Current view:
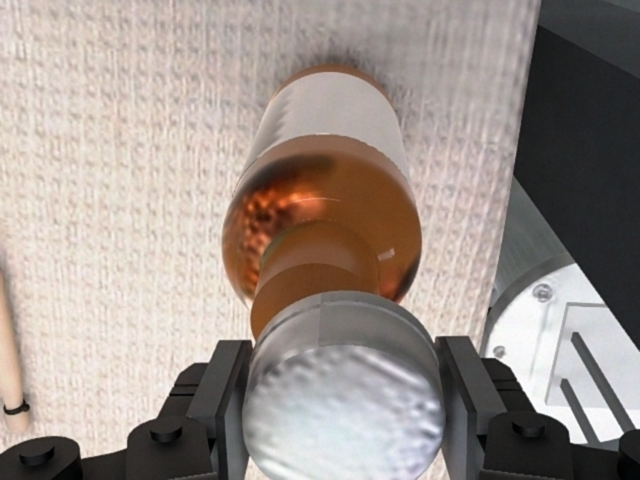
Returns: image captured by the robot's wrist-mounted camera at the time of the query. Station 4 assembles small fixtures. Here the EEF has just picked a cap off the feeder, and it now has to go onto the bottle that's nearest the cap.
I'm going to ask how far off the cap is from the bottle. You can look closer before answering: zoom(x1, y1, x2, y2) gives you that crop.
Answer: zoom(210, 90, 600, 480)
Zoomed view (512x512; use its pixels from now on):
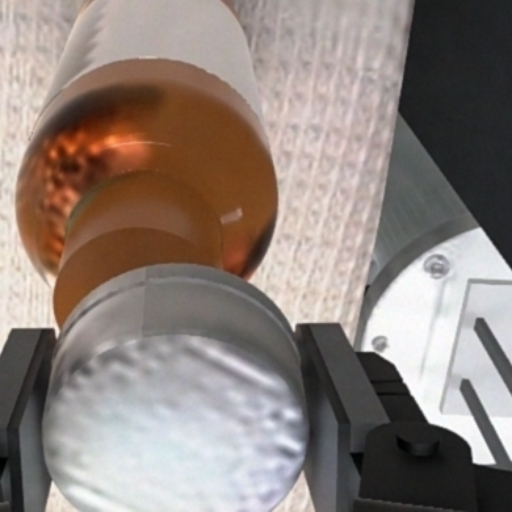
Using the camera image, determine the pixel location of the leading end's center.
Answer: (176, 371)
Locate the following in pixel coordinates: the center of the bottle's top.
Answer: (139, 304)
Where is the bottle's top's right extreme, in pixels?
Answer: (226, 303)
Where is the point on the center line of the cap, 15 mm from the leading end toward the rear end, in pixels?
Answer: (178, 429)
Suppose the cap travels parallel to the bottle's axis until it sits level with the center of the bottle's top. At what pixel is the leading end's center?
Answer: (172, 278)
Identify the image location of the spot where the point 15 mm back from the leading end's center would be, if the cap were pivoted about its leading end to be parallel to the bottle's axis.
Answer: (178, 430)
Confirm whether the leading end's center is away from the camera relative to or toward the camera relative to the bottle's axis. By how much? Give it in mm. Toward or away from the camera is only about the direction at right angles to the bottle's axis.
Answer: toward, 5.9 mm
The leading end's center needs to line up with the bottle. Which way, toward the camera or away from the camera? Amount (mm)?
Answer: away, 5.9 mm
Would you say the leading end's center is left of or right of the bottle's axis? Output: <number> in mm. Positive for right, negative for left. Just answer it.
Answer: 6.5
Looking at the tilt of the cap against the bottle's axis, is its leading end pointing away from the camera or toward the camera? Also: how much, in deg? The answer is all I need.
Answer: away, 0.5°
